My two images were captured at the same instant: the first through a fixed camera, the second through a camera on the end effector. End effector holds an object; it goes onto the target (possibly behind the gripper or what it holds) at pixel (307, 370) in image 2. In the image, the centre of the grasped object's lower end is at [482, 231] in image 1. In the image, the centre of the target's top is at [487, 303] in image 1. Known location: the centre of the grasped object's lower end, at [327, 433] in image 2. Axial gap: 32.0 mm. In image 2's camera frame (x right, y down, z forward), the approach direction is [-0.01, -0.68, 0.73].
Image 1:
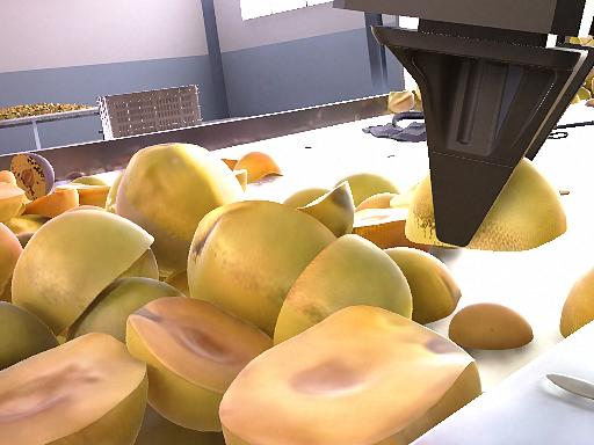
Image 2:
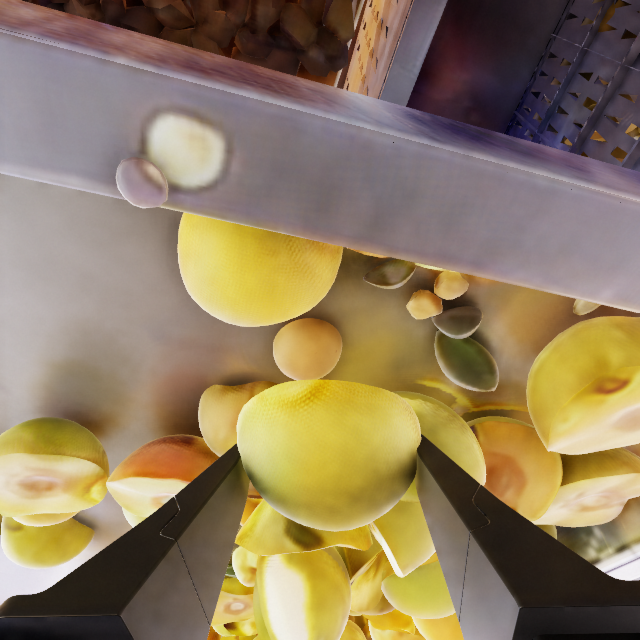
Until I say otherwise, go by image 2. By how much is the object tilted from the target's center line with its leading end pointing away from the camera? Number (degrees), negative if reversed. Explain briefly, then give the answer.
If it were straight, the object would be seen about 58° from end-on
It's seen about 53° from end-on
Its rear end leans 58 - 53 = 5° towards the camera, so its leading end points away from the camera
Final answer: 5
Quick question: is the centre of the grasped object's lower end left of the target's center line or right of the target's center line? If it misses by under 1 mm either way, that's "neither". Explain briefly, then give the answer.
Leading end at [327, 433], target at [307, 370]
Gap along the axis ≈ 32.0 mm
Pushed straight on, it lands at [325, 365]
Its miss has a component of 18.7 px right
Scale that way ≈ 2.41 px/mm
Offset = 18.7 / 2.41 = 7.8 mm
Final answer: right
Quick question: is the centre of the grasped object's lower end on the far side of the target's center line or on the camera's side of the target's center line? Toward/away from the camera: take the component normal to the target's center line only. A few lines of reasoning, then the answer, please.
Image 2: leading end at [327, 433], target at [307, 370]
Image 1: leading end at [482, 231], target at [487, 303]
Let g be the gap along the axis, d the offset away from image 2's camera, and s the offset to the right in image 2
s ≈ 7.8 mm
In image 2 it looks 22.3 mm out along the axis: 0.76 g + 0.65 d - 0.02 s = 22.3
In image 1 it looks 0.4 mm across the axis (right is positive): -0.95 d - 0.31 s = 0.4
Solving: g = 32.1 mm, d = -3.0 mm
Final answer: camera's side
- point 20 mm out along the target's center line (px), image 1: [483, 256]
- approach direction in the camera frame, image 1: [0.12, 0.97, 0.20]
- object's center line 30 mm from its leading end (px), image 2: [328, 515]
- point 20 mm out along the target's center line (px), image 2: [306, 410]
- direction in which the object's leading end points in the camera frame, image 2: [0.01, -0.61, 0.79]
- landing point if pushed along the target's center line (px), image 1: [488, 310]
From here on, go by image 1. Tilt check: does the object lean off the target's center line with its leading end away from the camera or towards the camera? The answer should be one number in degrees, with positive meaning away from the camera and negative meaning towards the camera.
1
